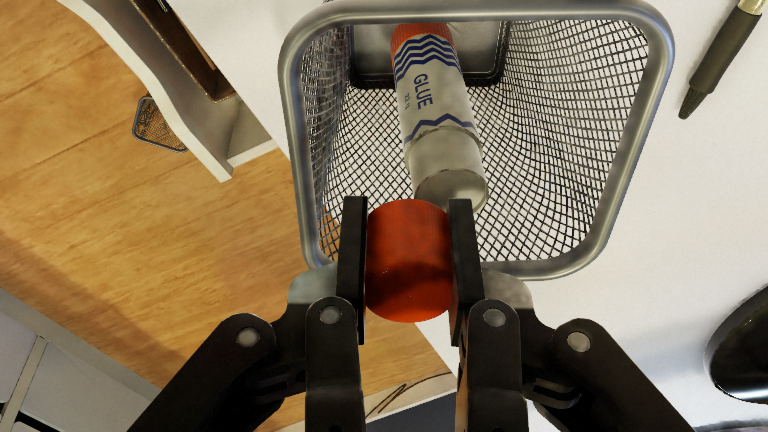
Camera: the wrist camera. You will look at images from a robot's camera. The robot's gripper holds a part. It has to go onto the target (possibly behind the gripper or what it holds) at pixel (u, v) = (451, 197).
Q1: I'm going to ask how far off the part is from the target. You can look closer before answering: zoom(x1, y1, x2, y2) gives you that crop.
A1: zoom(230, 90, 510, 370)
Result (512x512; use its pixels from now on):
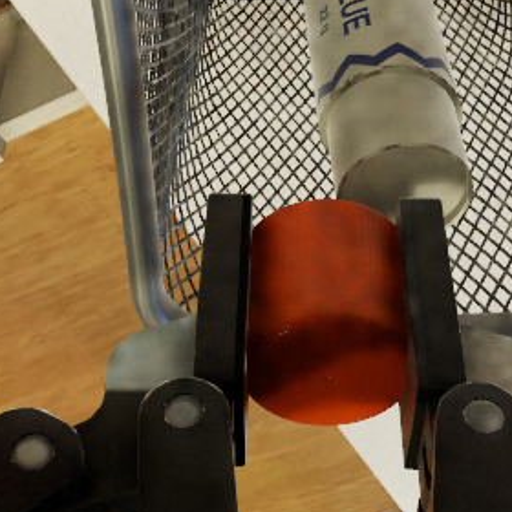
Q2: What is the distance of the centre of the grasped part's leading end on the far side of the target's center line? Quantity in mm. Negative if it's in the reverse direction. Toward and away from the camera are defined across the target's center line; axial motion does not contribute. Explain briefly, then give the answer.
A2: Leading end at (324, 258), target at (405, 195)
Gap along the axis ≈ 11.8 mm
Pushed straight on, it lands at (319, 209)
Its miss has a component of 0.3 px away from the camera
Scale that way ≈ 4.25 px/mm
Offset = 0.3 / 4.25 = 0.1 mm
Answer: +0.1
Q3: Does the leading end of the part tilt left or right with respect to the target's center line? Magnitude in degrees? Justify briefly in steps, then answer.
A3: Leading end at (324, 258)
20 mm back along its center line: (327, 353)
If it were straight, that would be at (334, 352)
The difference has a component of 7.4 px left
At about 6.62 px/mm, that's 7.4 / 6.62 = 1.1 mm
Its back end leans asin(1.1 / 20) = 3° that way, so its leading end points right
Answer: 3 degrees right
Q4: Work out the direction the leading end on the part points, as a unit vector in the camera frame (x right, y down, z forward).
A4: [0.01, -0.70, 0.71]
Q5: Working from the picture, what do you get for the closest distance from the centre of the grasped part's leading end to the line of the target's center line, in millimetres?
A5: 14.9
